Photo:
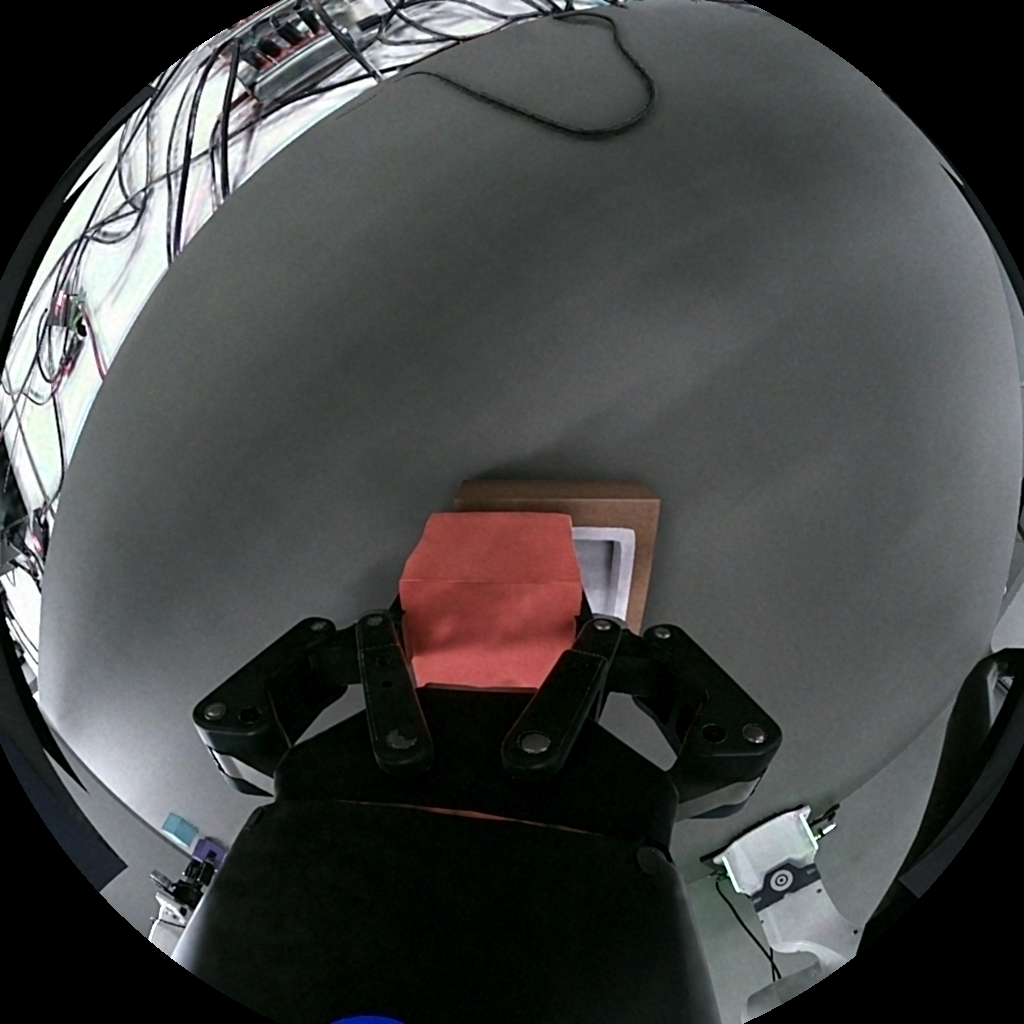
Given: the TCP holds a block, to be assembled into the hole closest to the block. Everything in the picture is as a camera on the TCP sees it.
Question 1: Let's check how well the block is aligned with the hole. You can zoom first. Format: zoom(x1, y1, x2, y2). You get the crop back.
zoom(260, 280, 740, 760)
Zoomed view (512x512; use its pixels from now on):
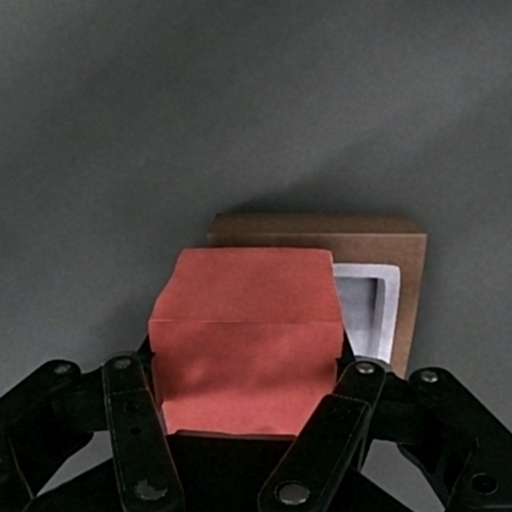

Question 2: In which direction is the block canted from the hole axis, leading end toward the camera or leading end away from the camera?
Toward

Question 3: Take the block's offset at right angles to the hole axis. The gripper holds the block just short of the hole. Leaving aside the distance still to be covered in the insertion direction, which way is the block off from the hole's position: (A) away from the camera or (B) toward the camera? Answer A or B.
B

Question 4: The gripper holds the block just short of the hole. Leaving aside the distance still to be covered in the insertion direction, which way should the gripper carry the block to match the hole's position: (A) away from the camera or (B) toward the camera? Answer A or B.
A

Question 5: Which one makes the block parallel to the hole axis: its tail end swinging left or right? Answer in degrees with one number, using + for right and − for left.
1

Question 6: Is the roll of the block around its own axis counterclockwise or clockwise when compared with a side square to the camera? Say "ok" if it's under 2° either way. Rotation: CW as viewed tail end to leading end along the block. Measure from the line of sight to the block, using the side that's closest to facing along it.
Counterclockwise
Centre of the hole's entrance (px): (314, 335)
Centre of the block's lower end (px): (257, 310)
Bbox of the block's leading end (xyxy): [180, 246, 334, 364]
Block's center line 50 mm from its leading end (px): (253, 381)
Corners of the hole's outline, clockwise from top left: (244, 276), (388, 276), (373, 384), (247, 386)
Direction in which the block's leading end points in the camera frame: [0.01, -0.36, 0.93]
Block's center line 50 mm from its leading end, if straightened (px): (254, 376)
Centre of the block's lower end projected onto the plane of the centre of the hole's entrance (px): (258, 304)
